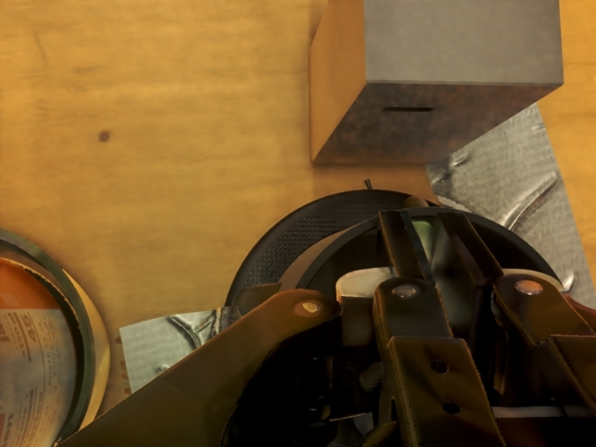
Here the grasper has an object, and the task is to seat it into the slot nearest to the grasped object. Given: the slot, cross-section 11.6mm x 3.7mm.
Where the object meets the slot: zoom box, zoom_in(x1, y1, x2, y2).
zoom_in(330, 100, 490, 260)
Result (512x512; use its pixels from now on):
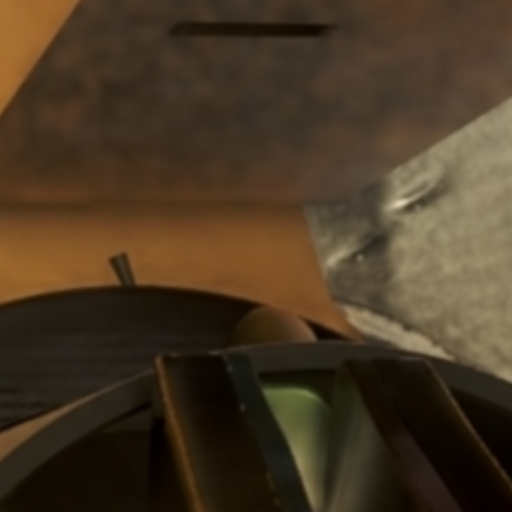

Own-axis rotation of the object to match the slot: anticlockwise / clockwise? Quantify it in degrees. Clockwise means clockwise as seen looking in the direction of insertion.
clockwise, 14 degrees

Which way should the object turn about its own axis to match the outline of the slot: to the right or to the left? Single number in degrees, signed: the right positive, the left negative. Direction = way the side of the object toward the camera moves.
14

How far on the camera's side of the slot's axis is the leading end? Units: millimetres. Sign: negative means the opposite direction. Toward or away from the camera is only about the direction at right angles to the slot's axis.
-3.4

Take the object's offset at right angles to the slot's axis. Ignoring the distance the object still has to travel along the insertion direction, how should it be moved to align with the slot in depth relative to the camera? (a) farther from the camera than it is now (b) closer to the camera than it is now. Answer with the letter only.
b

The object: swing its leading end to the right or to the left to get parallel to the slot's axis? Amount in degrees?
0 degrees

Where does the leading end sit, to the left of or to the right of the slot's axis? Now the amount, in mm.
right, 0.5 mm

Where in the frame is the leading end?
[271, 385]

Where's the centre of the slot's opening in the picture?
[252, 29]

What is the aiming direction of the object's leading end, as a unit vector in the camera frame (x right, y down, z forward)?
[-0.01, -0.99, 0.10]

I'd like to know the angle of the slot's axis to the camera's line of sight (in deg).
75 degrees

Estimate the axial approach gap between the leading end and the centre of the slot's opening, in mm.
27.9 mm

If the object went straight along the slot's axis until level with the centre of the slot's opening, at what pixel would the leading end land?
[258, 40]
